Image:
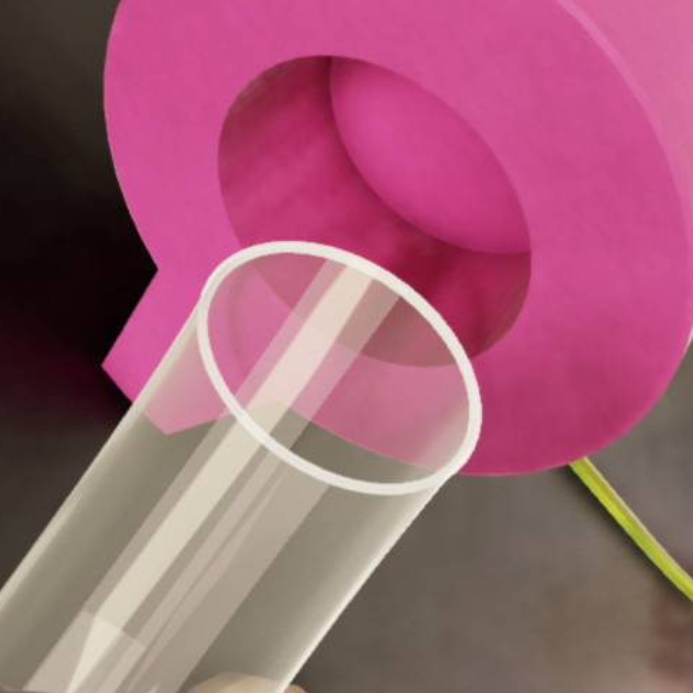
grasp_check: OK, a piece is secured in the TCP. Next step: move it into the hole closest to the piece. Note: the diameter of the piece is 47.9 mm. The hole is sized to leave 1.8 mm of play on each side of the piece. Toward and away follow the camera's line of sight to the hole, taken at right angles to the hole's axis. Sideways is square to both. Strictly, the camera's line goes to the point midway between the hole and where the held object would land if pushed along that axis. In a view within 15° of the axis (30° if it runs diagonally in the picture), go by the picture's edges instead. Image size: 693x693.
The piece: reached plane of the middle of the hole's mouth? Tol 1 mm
no
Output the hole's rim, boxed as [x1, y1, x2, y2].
[217, 55, 531, 367]
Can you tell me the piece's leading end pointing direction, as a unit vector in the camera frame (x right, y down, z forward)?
[0.42, -0.55, 0.72]
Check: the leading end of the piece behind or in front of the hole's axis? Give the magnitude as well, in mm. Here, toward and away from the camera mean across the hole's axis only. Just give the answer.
21 mm behind
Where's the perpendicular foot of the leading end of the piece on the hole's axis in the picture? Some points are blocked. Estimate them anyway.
[337, 250]
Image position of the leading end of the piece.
[335, 372]
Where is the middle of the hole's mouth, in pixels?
[364, 222]
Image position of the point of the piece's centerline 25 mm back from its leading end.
[255, 483]
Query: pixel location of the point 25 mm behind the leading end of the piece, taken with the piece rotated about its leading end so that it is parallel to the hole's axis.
[242, 480]
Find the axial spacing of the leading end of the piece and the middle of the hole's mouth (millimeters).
8
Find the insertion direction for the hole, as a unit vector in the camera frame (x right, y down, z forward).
[0.49, -0.54, 0.68]
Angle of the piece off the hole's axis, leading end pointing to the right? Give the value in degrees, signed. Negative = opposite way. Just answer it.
-3
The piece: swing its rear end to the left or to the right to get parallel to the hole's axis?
left
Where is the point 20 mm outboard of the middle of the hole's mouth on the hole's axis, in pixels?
[290, 299]
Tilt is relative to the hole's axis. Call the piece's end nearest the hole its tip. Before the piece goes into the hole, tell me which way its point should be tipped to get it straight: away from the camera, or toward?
Toward
